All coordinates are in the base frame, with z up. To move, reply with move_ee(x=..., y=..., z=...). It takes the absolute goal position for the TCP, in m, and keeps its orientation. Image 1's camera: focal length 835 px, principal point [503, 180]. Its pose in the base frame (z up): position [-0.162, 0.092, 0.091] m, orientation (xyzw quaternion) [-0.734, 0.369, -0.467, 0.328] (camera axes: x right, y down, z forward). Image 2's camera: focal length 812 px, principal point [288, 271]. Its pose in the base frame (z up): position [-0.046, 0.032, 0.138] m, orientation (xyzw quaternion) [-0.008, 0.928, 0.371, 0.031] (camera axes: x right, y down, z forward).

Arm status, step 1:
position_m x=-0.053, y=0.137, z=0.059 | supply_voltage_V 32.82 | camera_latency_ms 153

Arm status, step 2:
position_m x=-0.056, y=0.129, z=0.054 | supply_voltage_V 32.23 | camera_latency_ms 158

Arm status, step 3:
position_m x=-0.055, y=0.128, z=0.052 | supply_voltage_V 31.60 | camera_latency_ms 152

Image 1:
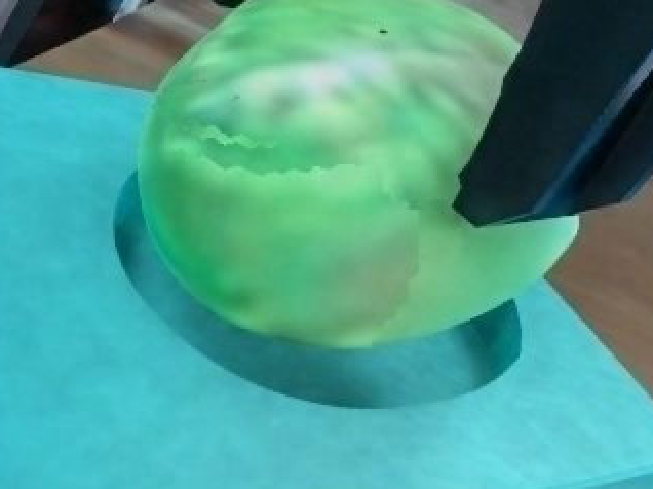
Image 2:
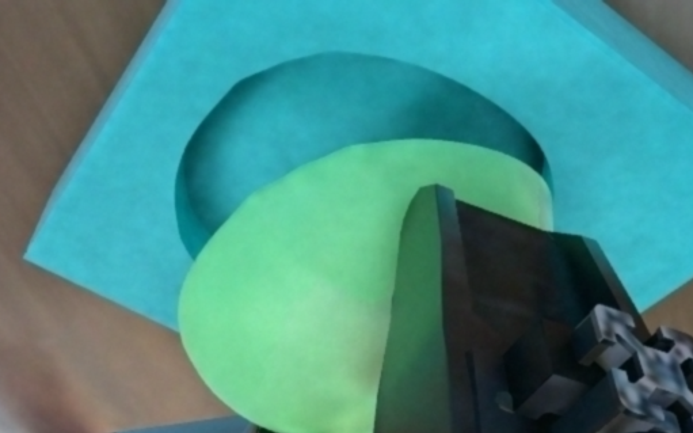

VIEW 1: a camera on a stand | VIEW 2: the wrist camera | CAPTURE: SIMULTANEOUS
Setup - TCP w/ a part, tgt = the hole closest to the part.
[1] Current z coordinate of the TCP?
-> 0.052
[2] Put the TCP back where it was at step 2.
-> move_ee(x=-0.056, y=0.129, z=0.054)
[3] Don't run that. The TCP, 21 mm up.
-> move_ee(x=-0.055, y=0.128, z=0.073)
